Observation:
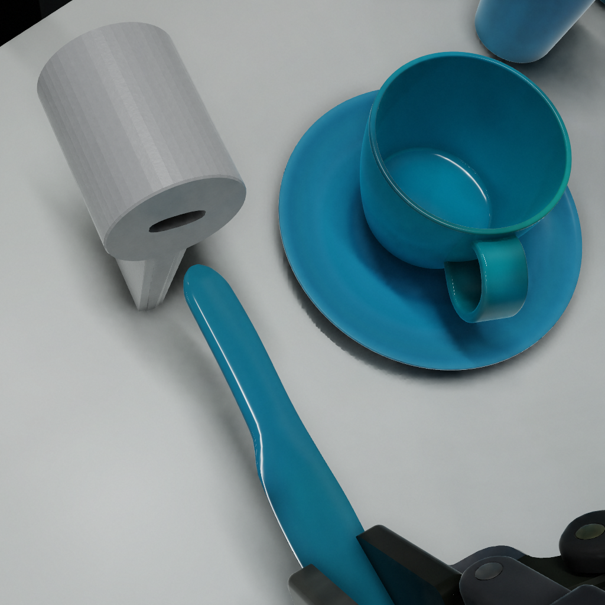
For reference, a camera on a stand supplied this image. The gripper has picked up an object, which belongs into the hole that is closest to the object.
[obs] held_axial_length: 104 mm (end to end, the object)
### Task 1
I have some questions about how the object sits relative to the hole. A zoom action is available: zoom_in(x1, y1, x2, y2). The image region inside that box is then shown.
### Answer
zoom_in(70, 180, 370, 480)
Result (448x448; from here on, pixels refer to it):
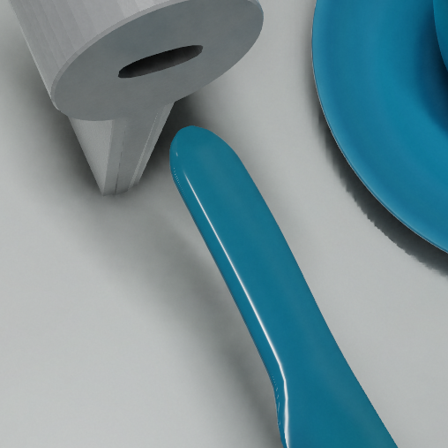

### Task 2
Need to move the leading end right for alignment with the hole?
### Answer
yes

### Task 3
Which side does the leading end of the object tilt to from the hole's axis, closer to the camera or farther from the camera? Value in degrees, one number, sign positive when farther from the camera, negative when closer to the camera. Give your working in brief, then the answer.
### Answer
Leading end at (186,129)
50 mm back along its center line: (322,397)
If it were straight, that would be at (314,406)
The difference has a component of 3.5 px closer to the camera
At about 0.88 px/mm, that's 3.5 / 0.88 = 4.0 mm
Its rear end leans asin(4.0 / 50) = 5° that way, so its leading end points farther from the camera
Answer: 5

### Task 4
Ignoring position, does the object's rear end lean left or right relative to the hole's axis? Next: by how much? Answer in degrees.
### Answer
right, 2°

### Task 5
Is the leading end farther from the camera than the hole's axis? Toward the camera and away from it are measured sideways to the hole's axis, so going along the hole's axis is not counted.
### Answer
yes
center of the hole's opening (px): (161,61)
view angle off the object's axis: 65°
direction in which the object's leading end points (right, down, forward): [-0.46, -0.82, 0.34]
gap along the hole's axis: 10.5 mm
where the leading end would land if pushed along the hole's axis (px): (160,75)
